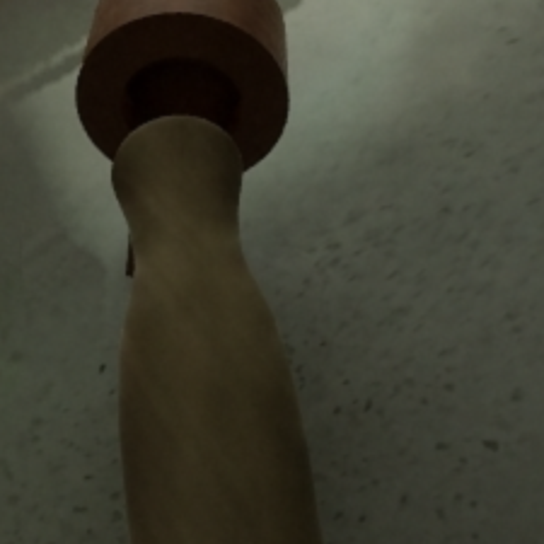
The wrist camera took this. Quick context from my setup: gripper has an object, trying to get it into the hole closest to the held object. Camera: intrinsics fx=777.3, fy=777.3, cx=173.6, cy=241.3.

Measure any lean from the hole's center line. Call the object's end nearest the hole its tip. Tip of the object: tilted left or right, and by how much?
Left by 8°
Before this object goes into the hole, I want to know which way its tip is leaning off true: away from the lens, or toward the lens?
Away from the lens
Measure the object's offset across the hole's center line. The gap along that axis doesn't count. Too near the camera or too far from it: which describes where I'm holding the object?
Too near the camera.
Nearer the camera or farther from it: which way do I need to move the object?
Farther from it.
